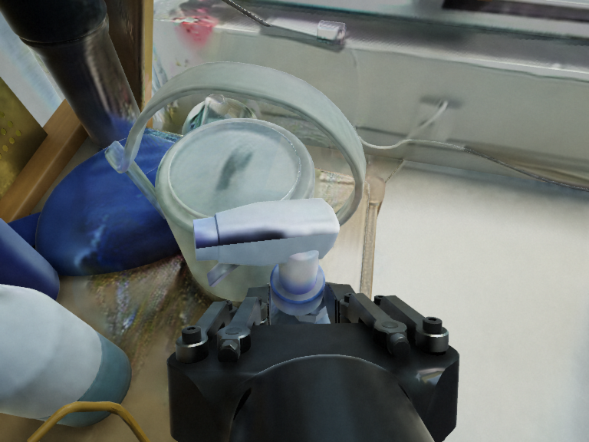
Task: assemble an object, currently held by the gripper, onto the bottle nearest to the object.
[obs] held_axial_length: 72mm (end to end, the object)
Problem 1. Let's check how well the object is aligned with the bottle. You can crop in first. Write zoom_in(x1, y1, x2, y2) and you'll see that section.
zoom_in(180, 180, 350, 350)
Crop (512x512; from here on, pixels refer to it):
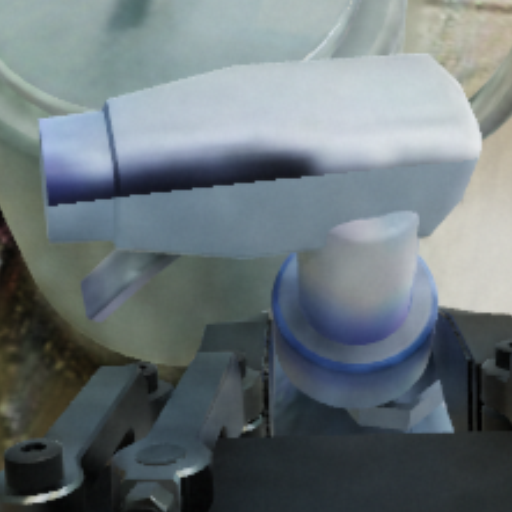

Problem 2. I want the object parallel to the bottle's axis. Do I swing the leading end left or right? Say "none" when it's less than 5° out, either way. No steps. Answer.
none

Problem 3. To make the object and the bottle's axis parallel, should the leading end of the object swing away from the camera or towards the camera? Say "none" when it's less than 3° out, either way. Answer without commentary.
Away

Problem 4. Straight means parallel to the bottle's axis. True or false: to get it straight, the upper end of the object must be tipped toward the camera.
True
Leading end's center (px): (353, 334)
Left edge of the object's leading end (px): (273, 328)
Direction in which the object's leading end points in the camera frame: [-0.02, 0.63, 0.77]
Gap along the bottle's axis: 7 mm
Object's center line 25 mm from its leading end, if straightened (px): (354, 280)
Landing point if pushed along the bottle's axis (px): (352, 347)
